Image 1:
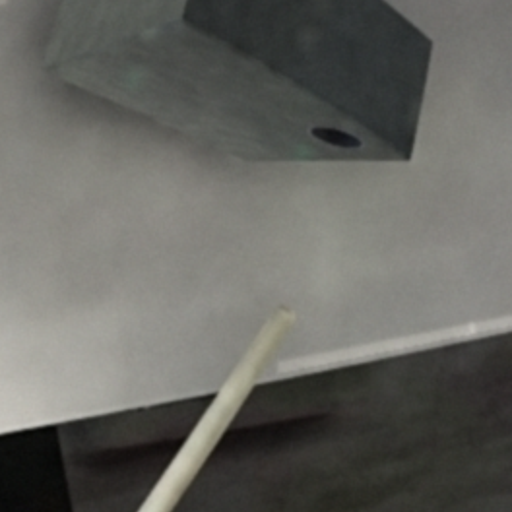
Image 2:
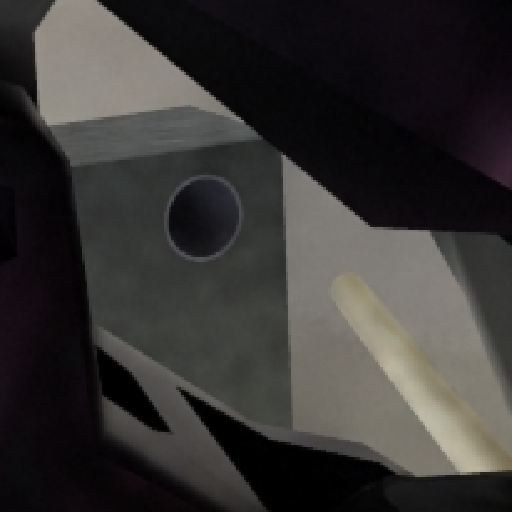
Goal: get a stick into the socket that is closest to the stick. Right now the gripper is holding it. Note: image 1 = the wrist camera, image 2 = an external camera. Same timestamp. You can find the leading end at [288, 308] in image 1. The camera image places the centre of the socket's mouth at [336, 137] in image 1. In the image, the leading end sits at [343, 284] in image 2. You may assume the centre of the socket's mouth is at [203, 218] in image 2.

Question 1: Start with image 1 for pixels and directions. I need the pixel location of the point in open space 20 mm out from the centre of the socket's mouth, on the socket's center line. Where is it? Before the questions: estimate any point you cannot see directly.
[307, 254]
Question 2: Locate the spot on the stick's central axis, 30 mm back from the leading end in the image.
[190, 457]
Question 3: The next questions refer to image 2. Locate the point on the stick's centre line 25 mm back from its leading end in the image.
[449, 419]
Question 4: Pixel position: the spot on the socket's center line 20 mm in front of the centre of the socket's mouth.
[293, 252]
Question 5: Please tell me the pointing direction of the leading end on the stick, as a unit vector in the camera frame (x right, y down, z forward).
[-0.32, -0.50, 0.80]
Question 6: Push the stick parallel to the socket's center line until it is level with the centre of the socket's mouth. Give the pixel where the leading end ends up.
[208, 231]
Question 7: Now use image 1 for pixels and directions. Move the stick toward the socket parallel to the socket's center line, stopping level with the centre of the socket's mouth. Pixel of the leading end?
[331, 139]
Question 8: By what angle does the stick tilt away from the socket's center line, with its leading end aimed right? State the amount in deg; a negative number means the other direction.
17.0
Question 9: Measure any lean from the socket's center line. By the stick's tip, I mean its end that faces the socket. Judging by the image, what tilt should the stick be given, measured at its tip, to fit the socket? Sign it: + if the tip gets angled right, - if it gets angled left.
-17.0°
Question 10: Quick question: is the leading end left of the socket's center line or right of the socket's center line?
left
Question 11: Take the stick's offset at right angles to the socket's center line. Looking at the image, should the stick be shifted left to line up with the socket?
No
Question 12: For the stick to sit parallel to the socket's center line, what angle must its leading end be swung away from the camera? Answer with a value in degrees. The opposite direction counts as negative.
7.9
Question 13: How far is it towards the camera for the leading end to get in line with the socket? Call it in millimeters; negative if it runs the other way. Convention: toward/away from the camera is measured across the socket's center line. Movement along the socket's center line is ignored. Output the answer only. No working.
1.5
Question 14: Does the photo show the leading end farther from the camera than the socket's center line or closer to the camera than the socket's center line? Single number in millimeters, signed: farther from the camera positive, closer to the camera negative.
1.5
